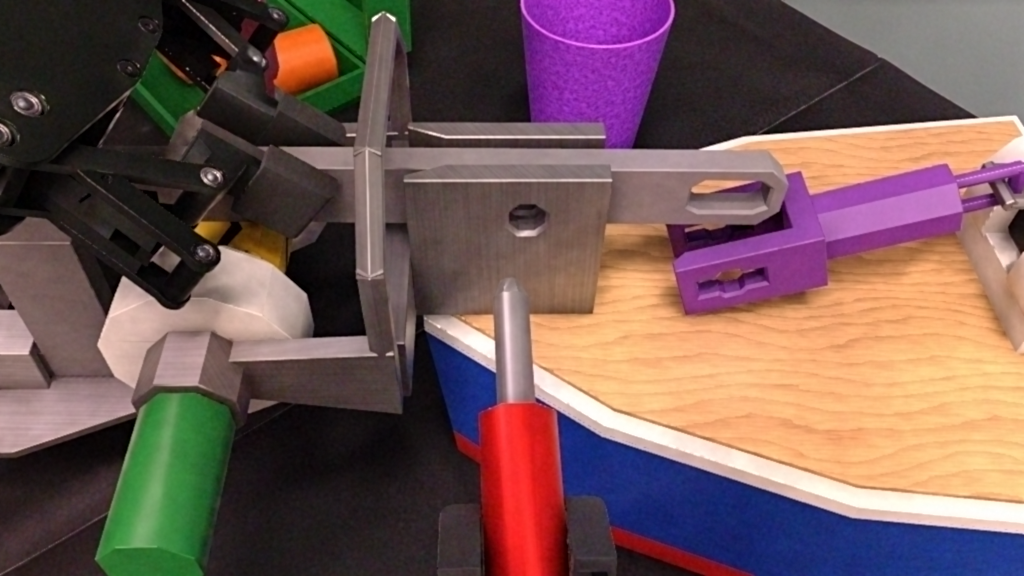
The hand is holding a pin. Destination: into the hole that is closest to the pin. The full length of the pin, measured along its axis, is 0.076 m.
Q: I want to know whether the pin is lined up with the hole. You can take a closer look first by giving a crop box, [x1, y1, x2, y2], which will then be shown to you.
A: [330, 110, 610, 390]
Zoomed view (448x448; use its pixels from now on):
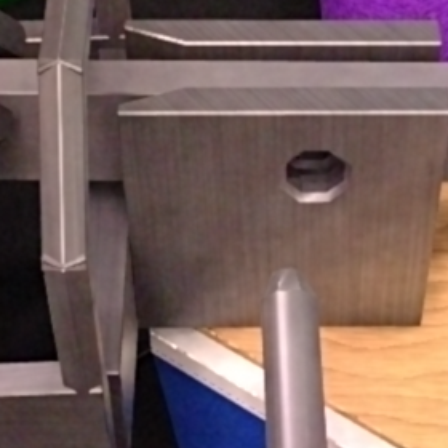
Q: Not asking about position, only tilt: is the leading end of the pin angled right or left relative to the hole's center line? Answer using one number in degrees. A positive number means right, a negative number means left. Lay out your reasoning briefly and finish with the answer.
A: Leading end at (287, 274)
20 mm back along its center line: (294, 399)
If it were straight, that would be at (289, 386)
The difference has a component of 3.7 px right
At about 7.38 px/mm, that's 3.7 / 7.38 = 0.5 mm
Its tail end leans asin(0.5 / 20) = 1° that way, so its leading end points left
Final answer: -1
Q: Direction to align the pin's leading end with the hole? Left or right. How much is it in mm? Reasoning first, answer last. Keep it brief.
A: Leading end at (287, 274), hole at (316, 176)
Gap along the axis ≈ 22.7 mm
Pushed straight in, it lands at (284, 163)
Its miss has a component of 31.2 px left
Scale that way ≈ 6.44 px/mm
Offset = 31.2 / 6.44 = 4.8 mm
Final answer: 4.8 mm right
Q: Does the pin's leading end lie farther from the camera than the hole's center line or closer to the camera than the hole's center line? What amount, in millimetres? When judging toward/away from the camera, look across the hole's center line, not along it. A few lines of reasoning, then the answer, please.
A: Leading end at (287, 274), hole at (316, 176)
Gap along the axis ≈ 22.7 mm
Pushed straight in, it lands at (284, 163)
Its miss has a component of 14.1 px closer to the camera
Scale that way ≈ 4.58 px/mm
Offset = 14.1 / 4.58 = 3.1 mm
Final answer: 3.1 mm closer
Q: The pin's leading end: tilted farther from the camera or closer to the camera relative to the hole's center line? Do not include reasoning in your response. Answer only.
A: Closer
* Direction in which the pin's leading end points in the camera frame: [-0.05, -0.86, 0.51]
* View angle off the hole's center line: 45 deg
